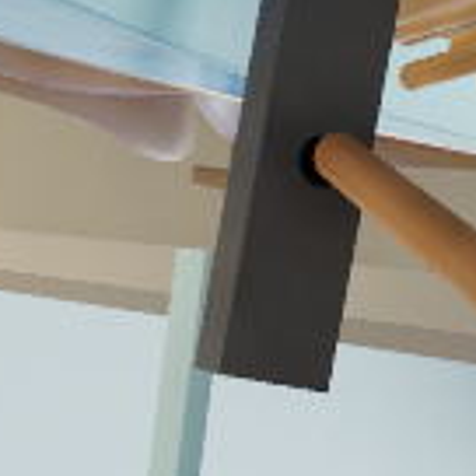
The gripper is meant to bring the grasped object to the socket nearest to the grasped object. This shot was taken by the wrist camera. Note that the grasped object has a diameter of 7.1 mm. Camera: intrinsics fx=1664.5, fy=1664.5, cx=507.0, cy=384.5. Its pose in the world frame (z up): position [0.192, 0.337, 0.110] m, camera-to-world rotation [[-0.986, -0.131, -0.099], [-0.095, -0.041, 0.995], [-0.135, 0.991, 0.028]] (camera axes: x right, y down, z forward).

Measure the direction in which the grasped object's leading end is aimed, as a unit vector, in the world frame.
[0.25, 0.94, -0.23]
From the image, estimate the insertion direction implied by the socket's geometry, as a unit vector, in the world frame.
[0.29, 0.96, 0.00]
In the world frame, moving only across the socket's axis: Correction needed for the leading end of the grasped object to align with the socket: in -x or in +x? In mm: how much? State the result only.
+x, 0.6 mm
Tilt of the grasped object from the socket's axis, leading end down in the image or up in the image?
Up
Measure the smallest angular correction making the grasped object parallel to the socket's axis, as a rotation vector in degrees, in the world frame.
[13, -4, -2]
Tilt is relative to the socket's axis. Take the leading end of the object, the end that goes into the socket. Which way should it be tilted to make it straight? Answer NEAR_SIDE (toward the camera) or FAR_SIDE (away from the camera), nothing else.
NEAR_SIDE
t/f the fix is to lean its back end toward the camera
false
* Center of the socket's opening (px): [324, 161]
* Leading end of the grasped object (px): [337, 156]
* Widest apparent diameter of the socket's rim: 54 px
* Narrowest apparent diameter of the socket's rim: 50 px
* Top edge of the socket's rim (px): [319, 134]
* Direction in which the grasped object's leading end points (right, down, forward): [-0.31, -0.30, 0.90]
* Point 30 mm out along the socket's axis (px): [388, 150]
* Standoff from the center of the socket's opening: 4.1 mm
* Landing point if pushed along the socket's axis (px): [329, 157]
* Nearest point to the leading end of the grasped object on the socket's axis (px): [332, 159]
